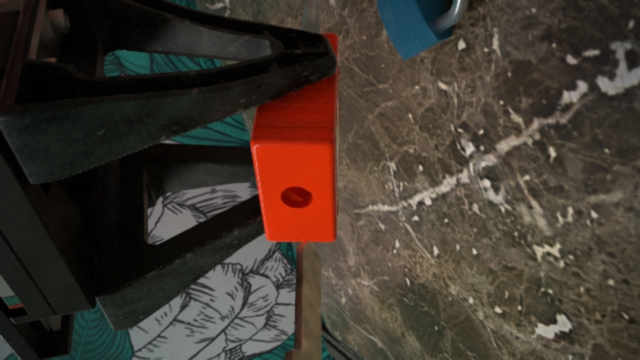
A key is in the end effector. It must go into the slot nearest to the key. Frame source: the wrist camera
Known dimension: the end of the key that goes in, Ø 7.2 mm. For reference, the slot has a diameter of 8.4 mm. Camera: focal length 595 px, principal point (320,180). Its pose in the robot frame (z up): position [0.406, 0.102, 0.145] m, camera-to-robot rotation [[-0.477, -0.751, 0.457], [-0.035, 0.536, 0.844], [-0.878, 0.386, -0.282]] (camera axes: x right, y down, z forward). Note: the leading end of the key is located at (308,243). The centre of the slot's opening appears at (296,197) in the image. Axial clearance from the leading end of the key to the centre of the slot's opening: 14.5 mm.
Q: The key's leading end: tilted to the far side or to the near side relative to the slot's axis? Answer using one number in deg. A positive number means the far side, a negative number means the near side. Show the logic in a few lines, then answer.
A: If it were straight, the key would be seen about 53° from end-on
It's seen about 55° from end-on
Its rear end leans 55 - 53 = 2° to the far side, so its leading end points to the near side
Answer: -2
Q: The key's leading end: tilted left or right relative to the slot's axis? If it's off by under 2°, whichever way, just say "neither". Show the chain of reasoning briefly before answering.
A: Leading end at (308,243)
20 mm back along its center line: (308,319)
If it were straight, that would be at (303,317)
The difference has a component of 4.5 px right
At about 4.6 px/mm, that's 4.5 / 4.6 = 1.0 mm
Its rear end leans asin(1.0 / 20) = 3° that way, so its leading end points left
Answer: Left
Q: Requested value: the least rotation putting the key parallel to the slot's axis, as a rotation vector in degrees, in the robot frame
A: [0, 3, 2]
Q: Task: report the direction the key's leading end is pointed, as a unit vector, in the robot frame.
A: [0.87, 0.16, -0.47]
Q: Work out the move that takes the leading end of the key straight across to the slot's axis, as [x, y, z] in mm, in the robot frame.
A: [2.0, 0.0, 3.3]
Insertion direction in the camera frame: [0.04, -0.73, 0.69]
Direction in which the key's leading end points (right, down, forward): [0.00, -0.75, 0.66]
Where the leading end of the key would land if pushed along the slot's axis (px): (311,198)
